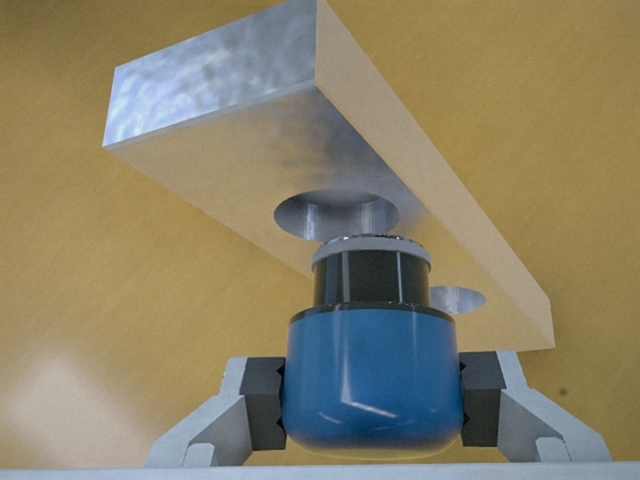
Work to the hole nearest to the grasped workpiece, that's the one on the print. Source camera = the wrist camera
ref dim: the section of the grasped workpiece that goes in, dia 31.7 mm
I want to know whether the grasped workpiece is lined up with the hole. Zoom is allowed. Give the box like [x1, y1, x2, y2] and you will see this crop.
[140, 60, 530, 450]
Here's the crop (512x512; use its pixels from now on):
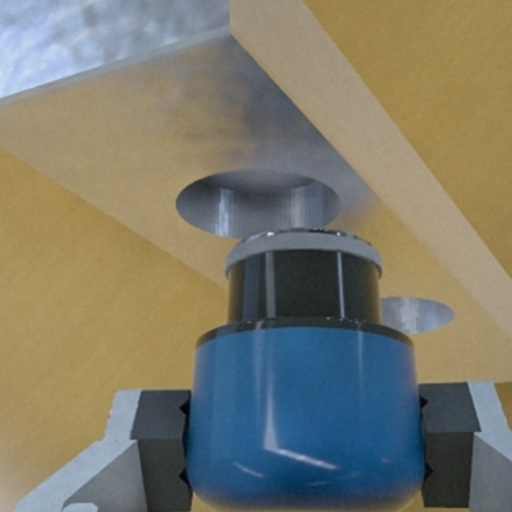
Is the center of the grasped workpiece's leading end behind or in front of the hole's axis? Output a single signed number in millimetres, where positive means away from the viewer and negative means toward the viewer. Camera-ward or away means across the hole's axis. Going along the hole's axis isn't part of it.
9.0
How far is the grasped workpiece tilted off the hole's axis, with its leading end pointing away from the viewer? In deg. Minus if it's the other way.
-1
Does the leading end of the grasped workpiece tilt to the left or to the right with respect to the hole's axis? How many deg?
0°
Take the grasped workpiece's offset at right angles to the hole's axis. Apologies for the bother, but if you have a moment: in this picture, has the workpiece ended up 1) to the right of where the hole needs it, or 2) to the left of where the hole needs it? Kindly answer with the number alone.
1
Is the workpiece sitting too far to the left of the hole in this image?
No
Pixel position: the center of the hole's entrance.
(258, 207)
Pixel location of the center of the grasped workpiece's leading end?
(303, 253)
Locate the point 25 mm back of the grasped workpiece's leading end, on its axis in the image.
(303, 374)
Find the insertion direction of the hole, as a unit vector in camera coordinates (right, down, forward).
[0.02, -0.92, 0.40]
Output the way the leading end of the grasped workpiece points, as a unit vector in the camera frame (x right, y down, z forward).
[0.02, -0.93, 0.38]
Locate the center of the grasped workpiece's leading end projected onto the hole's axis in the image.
(257, 236)
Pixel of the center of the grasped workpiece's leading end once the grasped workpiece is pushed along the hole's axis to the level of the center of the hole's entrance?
(302, 226)
